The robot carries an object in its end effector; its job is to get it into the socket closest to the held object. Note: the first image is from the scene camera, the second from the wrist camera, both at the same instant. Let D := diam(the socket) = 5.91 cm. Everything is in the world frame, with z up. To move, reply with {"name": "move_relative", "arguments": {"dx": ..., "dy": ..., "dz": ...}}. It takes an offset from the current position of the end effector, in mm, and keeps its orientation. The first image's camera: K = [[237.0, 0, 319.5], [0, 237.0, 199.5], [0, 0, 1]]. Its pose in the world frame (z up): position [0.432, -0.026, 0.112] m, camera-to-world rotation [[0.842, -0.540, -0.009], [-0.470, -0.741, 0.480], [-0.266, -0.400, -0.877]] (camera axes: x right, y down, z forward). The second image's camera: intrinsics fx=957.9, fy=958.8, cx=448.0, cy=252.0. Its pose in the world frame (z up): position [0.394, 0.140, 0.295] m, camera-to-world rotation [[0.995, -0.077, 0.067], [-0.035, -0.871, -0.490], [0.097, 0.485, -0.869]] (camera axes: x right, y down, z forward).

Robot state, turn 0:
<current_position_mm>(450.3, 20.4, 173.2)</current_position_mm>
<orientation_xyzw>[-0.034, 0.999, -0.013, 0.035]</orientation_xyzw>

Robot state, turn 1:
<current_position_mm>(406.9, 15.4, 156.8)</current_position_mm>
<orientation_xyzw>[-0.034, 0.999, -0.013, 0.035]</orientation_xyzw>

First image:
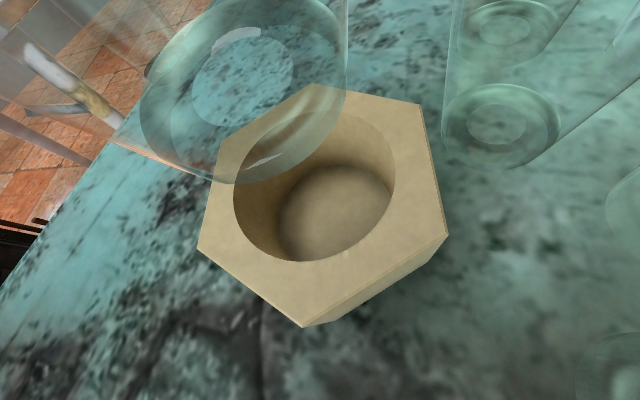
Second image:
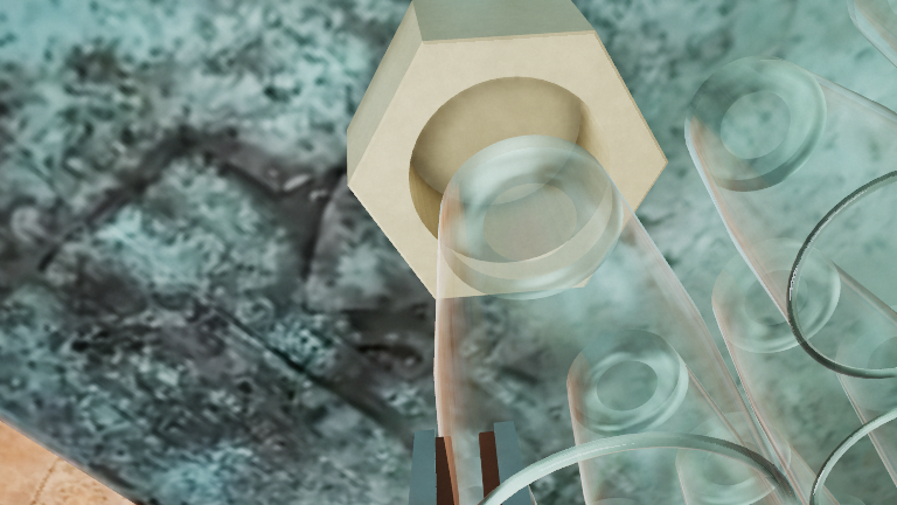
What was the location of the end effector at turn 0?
(450.3, 20.4, 173.2)
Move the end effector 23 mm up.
{"name": "move_relative", "arguments": {"dx": 0.0, "dy": 0.0, "dz": 23.0}}
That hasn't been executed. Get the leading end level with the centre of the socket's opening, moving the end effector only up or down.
{"name": "move_relative", "arguments": {"dx": 0.0, "dy": 0.0, "dz": -33.0}}
